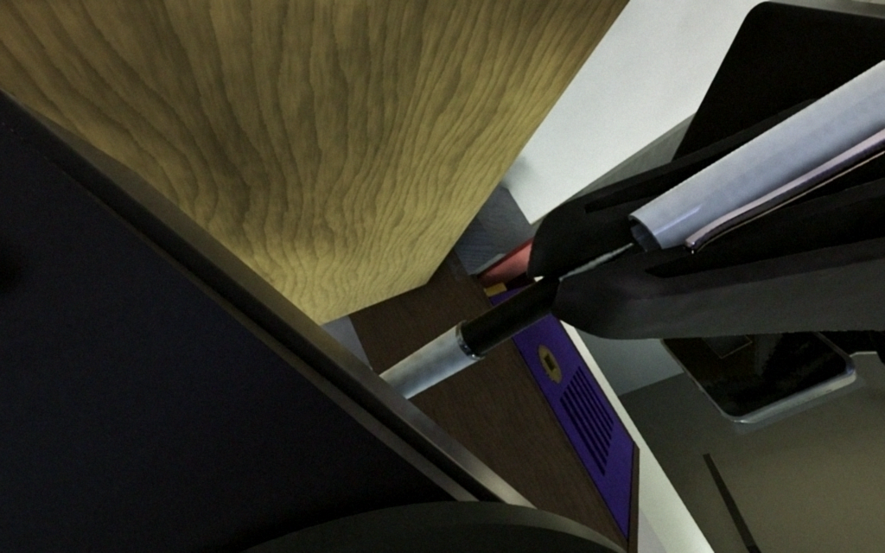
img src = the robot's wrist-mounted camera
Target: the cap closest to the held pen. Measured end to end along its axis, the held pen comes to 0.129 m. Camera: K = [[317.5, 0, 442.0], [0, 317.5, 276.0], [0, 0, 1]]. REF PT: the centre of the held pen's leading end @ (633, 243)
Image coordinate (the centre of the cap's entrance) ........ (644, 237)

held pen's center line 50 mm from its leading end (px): (432, 363)
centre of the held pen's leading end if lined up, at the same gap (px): (632, 244)
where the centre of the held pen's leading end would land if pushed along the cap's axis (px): (645, 236)

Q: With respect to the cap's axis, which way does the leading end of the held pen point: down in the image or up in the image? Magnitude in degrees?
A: up, 1°

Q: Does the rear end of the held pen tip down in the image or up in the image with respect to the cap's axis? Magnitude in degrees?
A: down, 1°

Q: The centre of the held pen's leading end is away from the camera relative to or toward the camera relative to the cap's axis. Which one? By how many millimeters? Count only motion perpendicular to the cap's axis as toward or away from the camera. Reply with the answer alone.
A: toward, 1 mm

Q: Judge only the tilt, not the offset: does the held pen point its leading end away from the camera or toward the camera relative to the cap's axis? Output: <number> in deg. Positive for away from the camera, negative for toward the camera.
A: -15

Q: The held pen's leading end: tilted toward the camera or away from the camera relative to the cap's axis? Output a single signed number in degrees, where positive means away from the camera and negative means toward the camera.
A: -15
